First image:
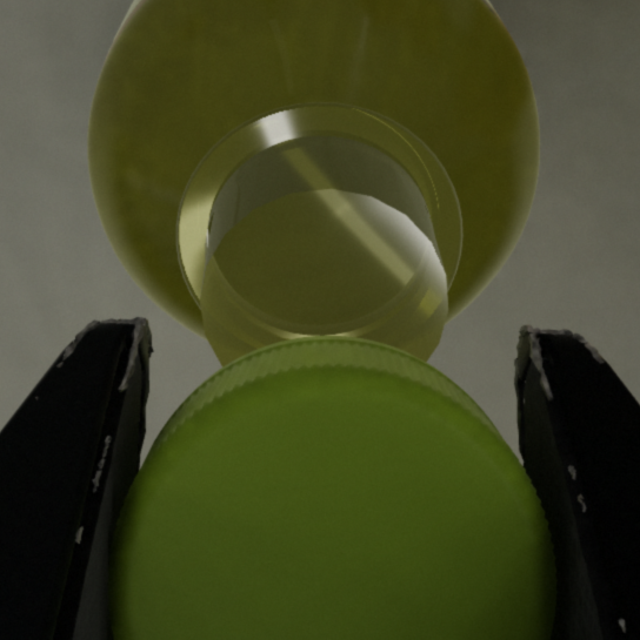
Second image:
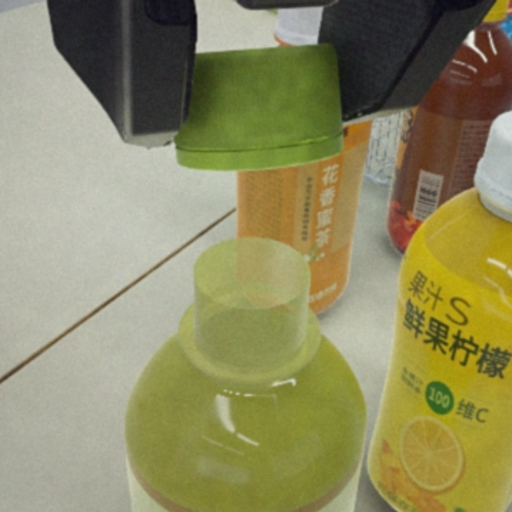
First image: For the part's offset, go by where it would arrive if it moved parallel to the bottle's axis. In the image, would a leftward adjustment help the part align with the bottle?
No

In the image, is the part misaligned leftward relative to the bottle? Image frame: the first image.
Yes

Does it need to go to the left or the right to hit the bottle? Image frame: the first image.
right

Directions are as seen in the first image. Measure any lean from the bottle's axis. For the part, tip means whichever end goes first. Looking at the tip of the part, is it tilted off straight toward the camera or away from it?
Away

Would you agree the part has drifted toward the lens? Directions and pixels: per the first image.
No
